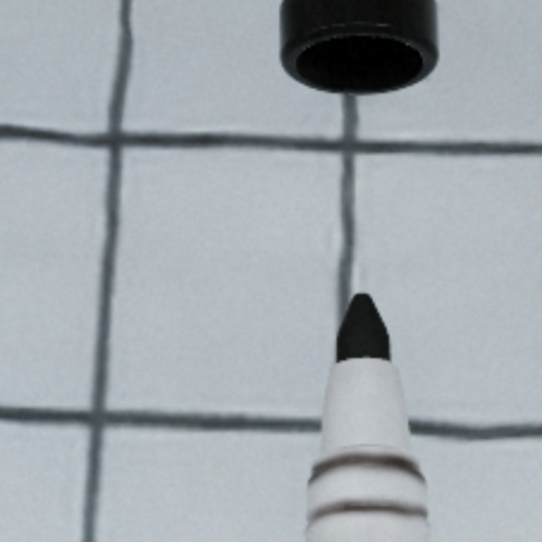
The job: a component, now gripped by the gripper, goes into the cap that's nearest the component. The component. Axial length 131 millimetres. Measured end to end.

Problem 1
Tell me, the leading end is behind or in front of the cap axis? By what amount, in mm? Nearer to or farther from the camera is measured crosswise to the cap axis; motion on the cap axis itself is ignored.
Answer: behind, 4.0 mm
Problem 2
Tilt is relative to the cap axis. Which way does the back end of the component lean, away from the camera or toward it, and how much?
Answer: Toward the camera, 4.2 degrees.
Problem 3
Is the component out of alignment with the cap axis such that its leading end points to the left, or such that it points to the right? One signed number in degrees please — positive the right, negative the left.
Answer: -0.6
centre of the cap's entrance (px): (359, 64)
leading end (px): (361, 294)
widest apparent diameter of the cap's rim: 127 px
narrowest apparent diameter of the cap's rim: 55 px
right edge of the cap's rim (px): (423, 63)
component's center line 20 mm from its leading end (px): (366, 487)
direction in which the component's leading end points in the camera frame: [-0.03, -0.93, 0.37]
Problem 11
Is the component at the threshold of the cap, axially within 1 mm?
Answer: no
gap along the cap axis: 23.1 mm
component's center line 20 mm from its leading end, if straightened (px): (364, 491)
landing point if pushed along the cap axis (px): (358, 81)
